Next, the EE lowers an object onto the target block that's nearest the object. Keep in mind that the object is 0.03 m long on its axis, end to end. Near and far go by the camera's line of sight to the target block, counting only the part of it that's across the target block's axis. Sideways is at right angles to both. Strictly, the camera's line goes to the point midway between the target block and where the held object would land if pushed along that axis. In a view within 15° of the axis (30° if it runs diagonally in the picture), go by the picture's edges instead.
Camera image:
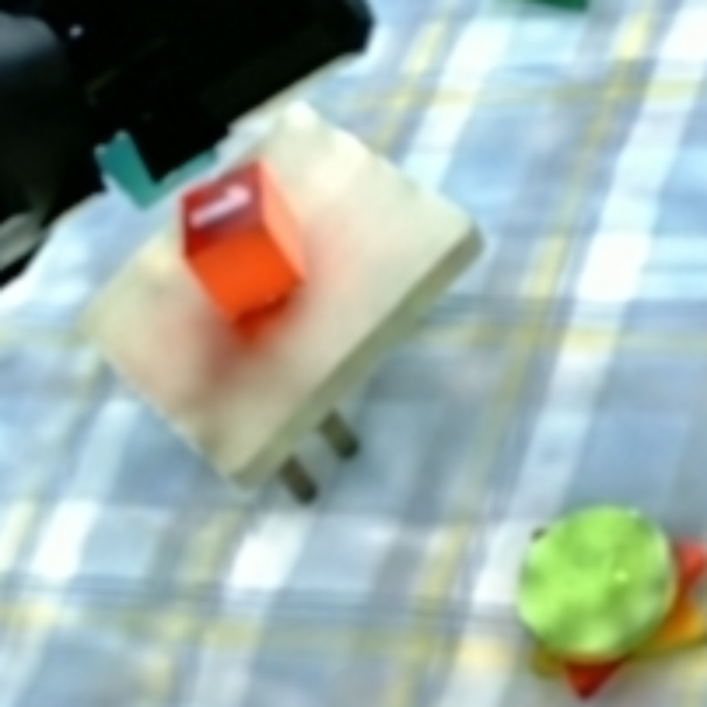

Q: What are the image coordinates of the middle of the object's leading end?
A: [177, 154]

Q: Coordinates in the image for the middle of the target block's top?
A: [220, 207]

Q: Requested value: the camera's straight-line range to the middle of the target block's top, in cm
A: 51.2 cm

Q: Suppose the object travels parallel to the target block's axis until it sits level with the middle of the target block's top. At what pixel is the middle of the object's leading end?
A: [217, 216]

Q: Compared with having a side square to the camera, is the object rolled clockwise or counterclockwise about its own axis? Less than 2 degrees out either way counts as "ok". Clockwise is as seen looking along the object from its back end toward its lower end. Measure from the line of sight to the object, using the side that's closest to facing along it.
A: Clockwise

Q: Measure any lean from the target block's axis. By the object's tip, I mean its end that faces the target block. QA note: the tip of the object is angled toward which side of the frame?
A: Right

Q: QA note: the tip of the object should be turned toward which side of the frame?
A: Left

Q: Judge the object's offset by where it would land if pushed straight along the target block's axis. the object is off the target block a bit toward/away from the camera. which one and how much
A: toward, 2.7 mm

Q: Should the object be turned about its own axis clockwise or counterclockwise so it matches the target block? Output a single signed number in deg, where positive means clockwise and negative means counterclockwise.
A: 3
